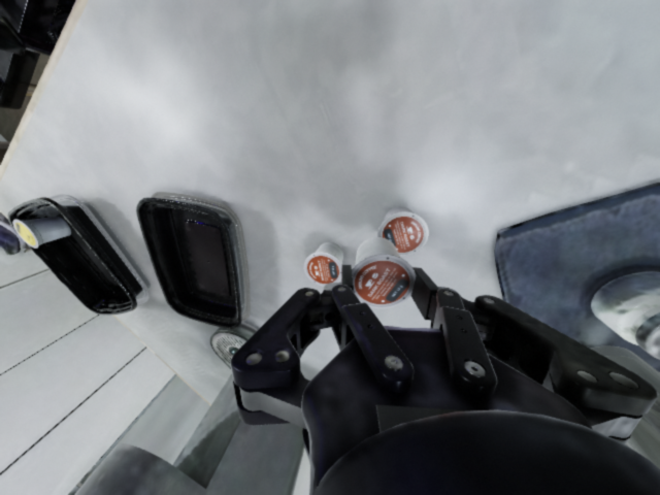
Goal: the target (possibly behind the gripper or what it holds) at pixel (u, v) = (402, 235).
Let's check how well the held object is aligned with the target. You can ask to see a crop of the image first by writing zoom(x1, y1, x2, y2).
zoom(310, 140, 480, 310)
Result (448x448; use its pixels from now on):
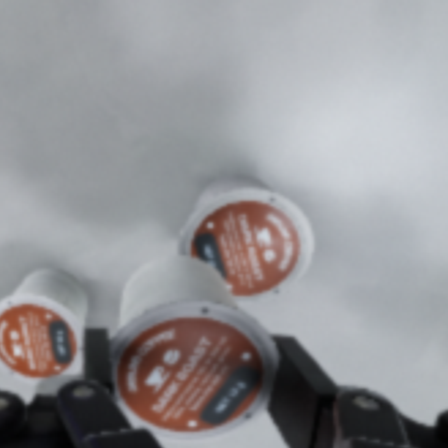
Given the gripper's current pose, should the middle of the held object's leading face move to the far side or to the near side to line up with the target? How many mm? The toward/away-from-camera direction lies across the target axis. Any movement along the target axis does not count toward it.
3 mm to the near side
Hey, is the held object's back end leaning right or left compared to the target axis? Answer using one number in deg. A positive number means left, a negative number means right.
-6
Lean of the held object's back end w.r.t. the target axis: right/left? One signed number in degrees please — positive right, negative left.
6
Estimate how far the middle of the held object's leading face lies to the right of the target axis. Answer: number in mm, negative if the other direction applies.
-26
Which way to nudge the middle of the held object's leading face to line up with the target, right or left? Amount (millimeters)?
26 mm right
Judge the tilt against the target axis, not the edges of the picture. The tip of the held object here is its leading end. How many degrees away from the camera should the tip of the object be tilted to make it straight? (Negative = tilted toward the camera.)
2°
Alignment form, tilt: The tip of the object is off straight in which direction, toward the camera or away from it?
The tip is off straight by 2° toward the camera.
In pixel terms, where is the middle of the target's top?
[244, 251]
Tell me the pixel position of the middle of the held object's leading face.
[174, 300]
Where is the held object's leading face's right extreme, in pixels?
[228, 294]
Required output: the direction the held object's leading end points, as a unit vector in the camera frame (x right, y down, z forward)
[0.10, -0.46, 0.88]
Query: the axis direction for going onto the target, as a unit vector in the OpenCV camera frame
[0.22, -0.44, 0.87]
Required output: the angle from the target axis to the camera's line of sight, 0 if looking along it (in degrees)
23
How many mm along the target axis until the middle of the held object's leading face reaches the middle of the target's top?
Unclear at this size: about 28 to 52 mm. A closer look would settle it.
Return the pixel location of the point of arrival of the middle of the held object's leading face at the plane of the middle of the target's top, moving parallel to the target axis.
[176, 263]
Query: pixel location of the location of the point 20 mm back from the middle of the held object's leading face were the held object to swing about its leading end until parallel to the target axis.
[173, 329]
